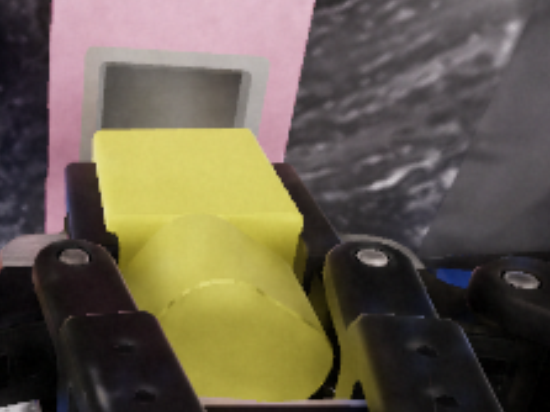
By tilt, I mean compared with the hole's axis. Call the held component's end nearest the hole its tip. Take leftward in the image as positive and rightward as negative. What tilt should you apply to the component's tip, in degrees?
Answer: -9°
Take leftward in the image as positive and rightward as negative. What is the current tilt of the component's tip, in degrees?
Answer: 9°
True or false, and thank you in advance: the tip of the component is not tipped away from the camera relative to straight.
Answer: False
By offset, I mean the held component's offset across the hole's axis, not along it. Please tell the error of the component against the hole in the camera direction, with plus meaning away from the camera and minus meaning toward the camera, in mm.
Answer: -1.9 mm
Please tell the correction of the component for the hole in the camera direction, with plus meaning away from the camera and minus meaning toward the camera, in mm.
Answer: +1.9 mm
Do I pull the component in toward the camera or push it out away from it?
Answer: Push it out away from the camera, 1.9 mm.
